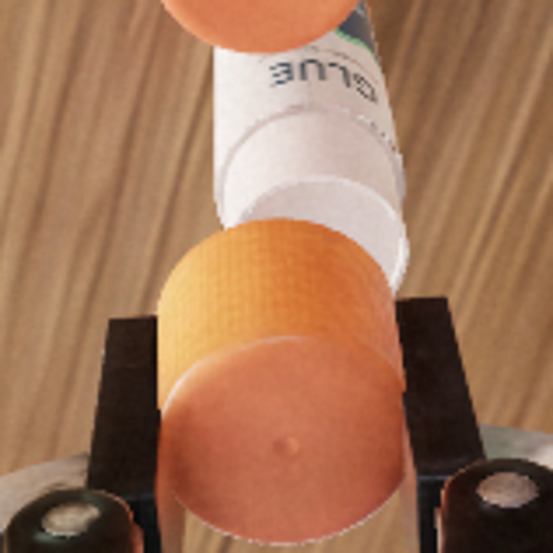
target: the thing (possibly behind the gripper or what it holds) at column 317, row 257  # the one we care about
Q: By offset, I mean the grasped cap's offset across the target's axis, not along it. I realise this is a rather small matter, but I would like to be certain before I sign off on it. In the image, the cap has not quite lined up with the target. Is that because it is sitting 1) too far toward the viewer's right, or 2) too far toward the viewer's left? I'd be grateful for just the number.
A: 2

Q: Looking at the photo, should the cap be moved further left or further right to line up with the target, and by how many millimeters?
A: Further right, 6 mm

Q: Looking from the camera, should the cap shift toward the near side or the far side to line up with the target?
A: Far side
